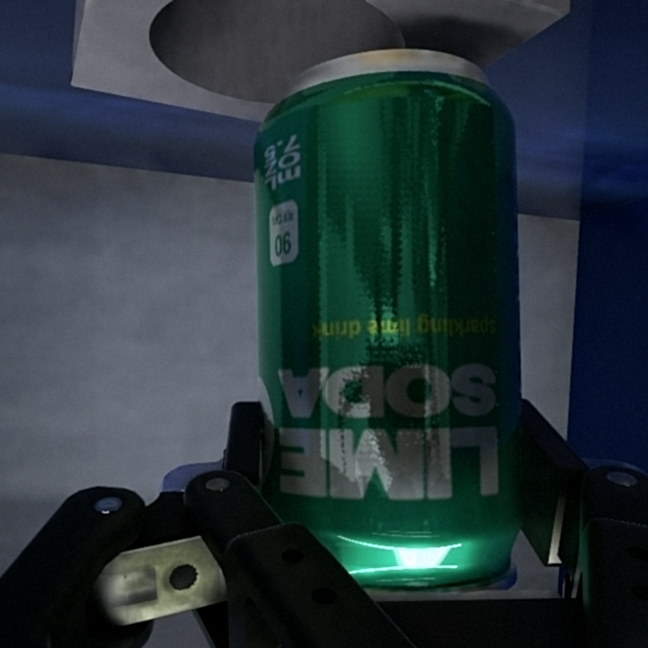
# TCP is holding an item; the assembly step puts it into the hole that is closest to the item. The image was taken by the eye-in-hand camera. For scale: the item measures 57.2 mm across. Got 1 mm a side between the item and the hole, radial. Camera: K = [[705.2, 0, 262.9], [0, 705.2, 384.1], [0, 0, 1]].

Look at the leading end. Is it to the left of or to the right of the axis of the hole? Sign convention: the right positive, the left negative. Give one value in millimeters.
24.3
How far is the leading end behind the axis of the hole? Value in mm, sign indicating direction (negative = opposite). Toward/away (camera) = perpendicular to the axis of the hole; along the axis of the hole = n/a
-5.2
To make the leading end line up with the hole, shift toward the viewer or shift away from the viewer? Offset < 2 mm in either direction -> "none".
away
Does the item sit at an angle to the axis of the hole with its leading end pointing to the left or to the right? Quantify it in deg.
5° left
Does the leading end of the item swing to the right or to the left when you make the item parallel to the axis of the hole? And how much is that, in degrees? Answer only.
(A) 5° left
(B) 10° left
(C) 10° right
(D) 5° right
D
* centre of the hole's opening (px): (276, 52)
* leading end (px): (379, 98)
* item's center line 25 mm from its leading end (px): (381, 208)
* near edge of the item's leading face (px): (392, 47)
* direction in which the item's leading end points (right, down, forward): [-0.02, -1.00, 0.01]
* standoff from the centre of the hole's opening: 12.0 mm
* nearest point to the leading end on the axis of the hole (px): (273, 103)
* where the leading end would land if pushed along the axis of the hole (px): (383, 45)
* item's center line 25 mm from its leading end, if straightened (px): (373, 208)
